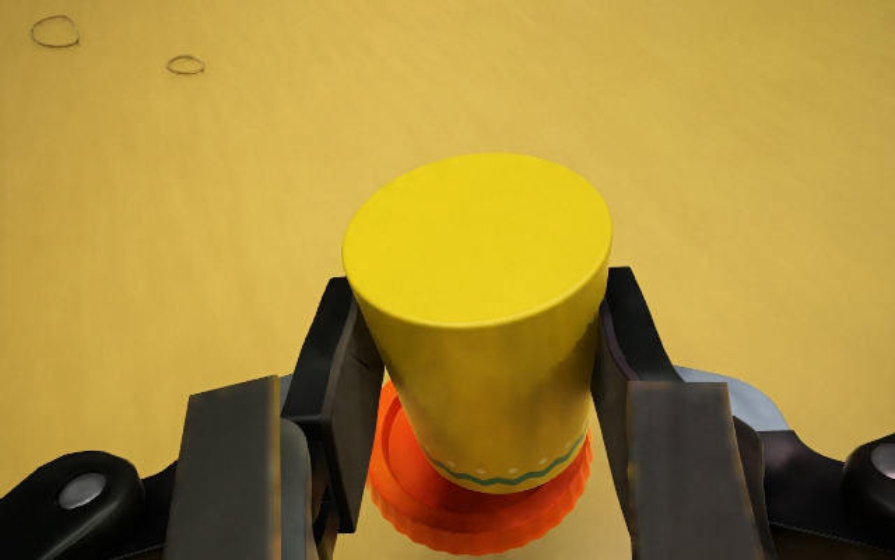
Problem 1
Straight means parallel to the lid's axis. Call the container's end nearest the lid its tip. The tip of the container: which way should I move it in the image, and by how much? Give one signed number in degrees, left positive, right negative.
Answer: 2°
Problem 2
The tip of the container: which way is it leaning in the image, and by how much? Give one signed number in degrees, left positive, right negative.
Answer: -2°
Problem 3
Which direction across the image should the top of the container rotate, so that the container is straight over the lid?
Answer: Right
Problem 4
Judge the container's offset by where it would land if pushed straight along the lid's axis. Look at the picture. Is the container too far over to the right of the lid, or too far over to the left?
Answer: right
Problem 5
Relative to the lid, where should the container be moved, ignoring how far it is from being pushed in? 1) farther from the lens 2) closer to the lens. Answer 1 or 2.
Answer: 1
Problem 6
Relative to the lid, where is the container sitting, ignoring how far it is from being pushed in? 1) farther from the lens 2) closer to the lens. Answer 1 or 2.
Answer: 2
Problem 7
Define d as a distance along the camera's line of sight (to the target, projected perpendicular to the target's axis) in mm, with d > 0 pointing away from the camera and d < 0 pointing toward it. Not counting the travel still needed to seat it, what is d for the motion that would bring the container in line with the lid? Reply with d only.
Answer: 3.7
